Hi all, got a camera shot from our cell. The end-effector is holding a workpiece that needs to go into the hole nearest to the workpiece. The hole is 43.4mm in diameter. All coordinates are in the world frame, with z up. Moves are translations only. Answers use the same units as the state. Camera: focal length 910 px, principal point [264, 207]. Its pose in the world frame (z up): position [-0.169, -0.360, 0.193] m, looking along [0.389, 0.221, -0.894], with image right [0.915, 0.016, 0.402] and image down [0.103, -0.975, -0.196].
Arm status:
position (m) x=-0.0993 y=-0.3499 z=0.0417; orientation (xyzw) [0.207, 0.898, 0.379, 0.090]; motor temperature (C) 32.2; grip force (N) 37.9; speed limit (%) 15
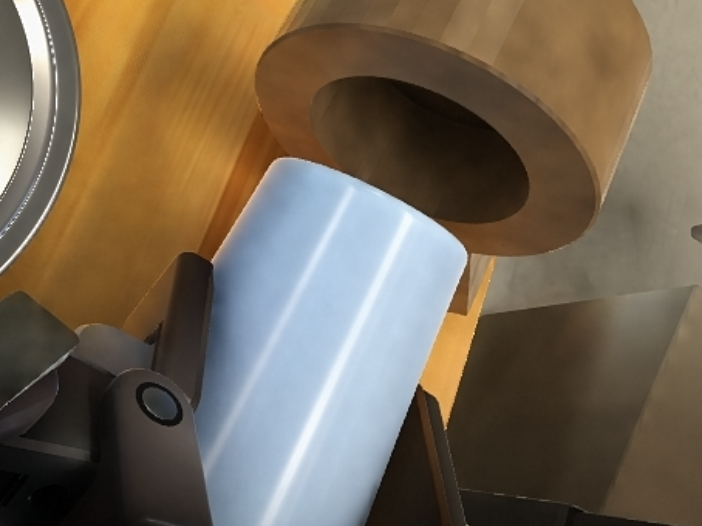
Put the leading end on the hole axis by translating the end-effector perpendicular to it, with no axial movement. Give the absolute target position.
x=-0.0958 y=-0.3518 z=0.0396
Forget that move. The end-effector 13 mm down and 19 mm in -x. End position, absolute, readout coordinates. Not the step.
x=-0.1183 y=-0.3499 z=0.0287
